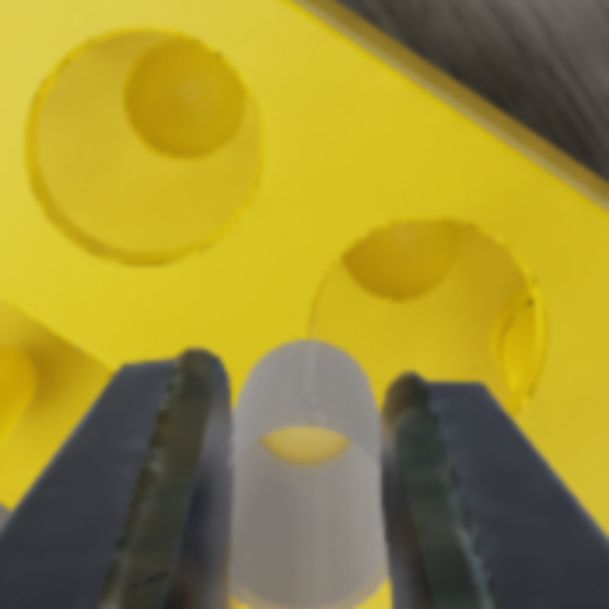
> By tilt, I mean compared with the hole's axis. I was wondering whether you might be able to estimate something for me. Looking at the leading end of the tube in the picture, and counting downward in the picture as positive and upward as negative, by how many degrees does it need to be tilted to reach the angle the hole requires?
-5°
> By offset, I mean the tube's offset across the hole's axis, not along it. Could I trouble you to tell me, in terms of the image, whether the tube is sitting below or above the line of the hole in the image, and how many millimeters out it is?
Below, 3.4 mm
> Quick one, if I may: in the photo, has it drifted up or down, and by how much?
Down, 3.4 mm
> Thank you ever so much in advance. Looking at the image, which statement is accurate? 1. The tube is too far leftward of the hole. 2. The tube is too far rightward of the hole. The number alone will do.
1
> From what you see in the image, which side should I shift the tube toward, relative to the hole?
The right
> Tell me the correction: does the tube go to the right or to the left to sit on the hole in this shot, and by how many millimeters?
To the right, 11.3 millimeters
